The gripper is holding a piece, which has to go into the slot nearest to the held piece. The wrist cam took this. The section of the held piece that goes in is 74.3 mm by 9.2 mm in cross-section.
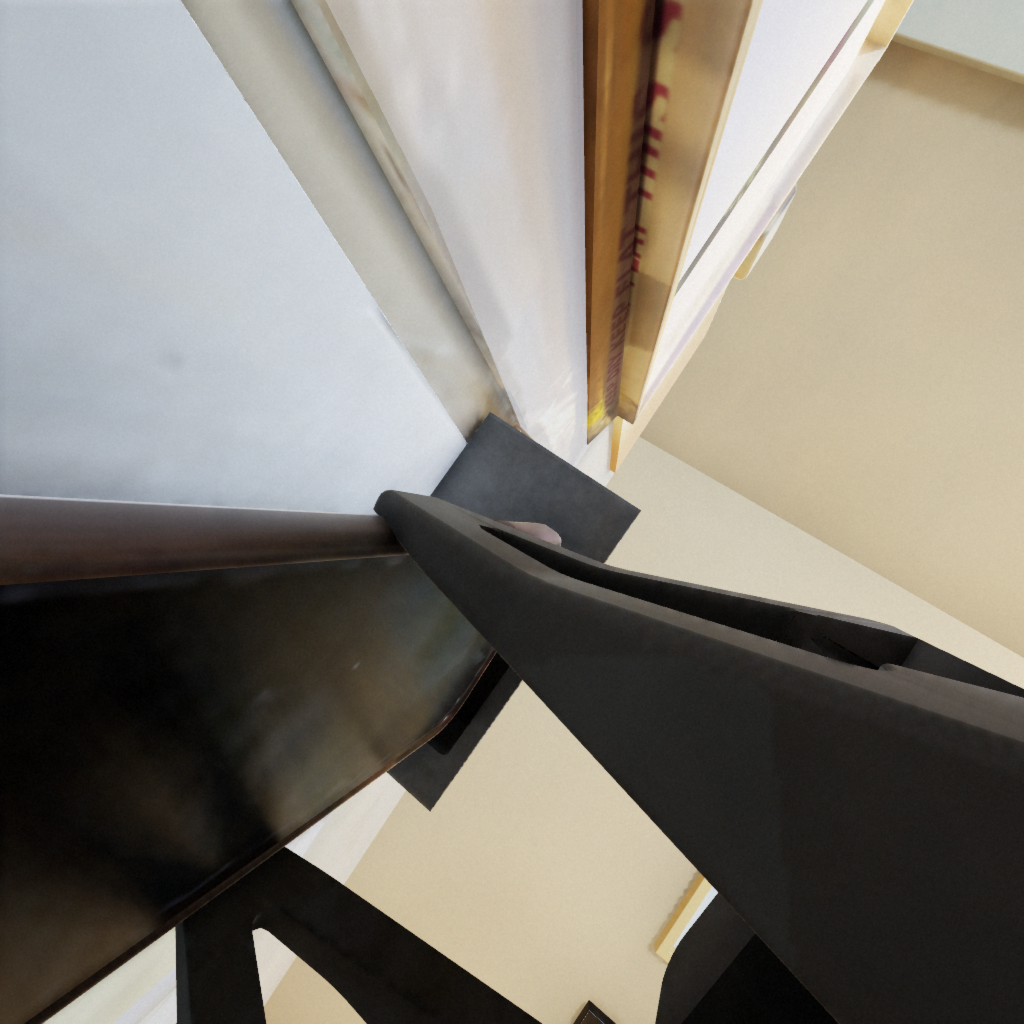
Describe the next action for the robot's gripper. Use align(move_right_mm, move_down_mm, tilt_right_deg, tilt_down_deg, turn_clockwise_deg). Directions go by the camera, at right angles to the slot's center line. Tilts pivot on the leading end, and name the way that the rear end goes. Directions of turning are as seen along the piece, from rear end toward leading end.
align(-0.4, 7.4, 13, -6, 0)
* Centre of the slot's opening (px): (500, 649)
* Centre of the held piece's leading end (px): (498, 627)
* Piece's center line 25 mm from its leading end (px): (459, 644)
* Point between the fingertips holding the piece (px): (302, 688)
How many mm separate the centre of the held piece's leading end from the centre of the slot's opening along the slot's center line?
Unclear when looking along the axis: about 0 to 9 mm. A look from the side would help.
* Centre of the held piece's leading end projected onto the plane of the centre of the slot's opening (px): (501, 625)
